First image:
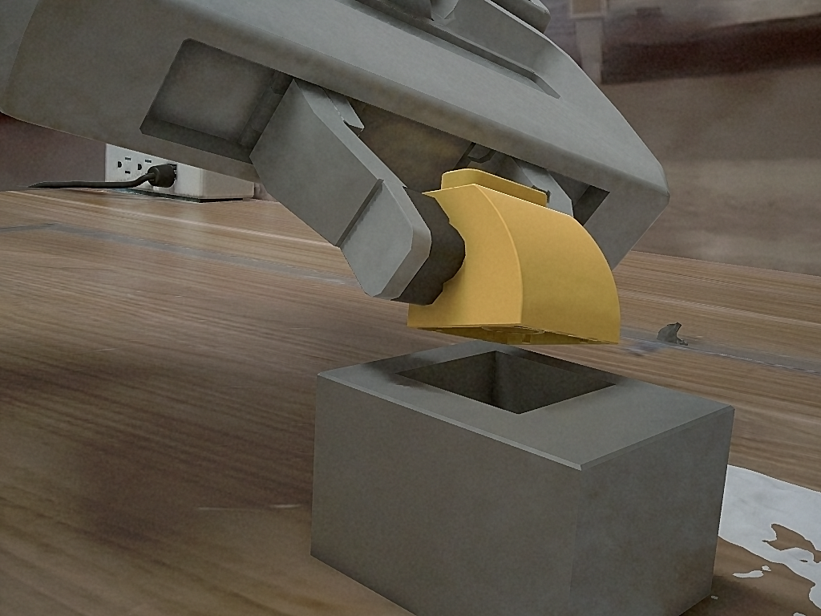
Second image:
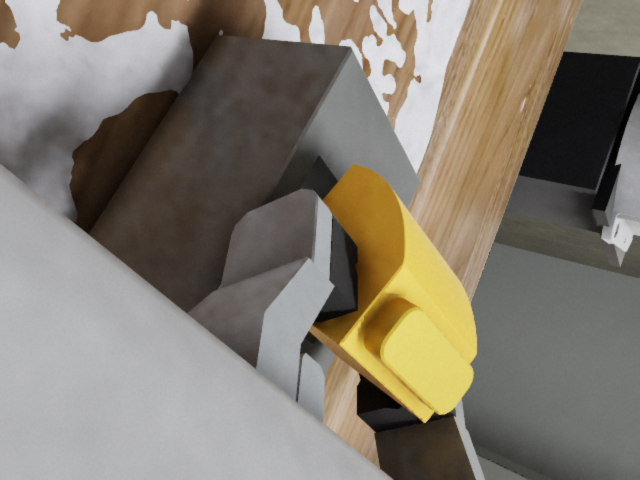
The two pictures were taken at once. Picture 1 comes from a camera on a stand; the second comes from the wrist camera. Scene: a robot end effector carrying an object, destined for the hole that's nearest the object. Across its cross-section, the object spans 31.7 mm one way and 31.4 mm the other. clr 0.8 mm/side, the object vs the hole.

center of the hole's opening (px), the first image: [505, 378]
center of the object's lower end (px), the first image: [512, 336]
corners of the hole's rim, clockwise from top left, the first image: [393, 373], [495, 350], [616, 384], [518, 414]
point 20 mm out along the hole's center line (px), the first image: [513, 284]
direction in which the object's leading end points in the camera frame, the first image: [-0.09, 0.99, -0.12]
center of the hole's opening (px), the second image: [316, 255]
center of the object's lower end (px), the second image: [344, 265]
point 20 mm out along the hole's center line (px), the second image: [392, 281]
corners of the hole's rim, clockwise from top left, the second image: [318, 154], [372, 228], [313, 344], [243, 291]
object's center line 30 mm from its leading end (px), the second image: [445, 320]
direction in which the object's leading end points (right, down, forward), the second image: [-0.56, -0.29, 0.77]
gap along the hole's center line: 9 mm
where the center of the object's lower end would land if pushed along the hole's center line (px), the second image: [312, 254]
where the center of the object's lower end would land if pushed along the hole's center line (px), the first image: [509, 377]
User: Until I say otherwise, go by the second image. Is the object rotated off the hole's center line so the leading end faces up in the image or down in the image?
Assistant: up
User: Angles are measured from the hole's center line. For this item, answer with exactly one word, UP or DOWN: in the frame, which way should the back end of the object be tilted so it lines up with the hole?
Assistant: UP
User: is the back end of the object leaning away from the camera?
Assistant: no
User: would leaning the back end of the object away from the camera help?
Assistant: yes
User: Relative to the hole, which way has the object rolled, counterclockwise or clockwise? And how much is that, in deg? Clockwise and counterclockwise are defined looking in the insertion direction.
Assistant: clockwise, 4°
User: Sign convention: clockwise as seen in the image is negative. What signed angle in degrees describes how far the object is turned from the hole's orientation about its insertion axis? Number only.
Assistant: -4
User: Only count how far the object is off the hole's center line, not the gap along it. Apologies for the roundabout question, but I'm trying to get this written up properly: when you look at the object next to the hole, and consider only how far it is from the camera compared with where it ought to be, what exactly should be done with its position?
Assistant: Move it farther from the camera
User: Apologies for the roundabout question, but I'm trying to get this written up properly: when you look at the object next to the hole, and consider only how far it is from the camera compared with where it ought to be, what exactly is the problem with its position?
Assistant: It's too close to the camera
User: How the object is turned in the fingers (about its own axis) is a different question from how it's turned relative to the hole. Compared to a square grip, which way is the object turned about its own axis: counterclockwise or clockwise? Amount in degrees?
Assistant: counterclockwise, 1°
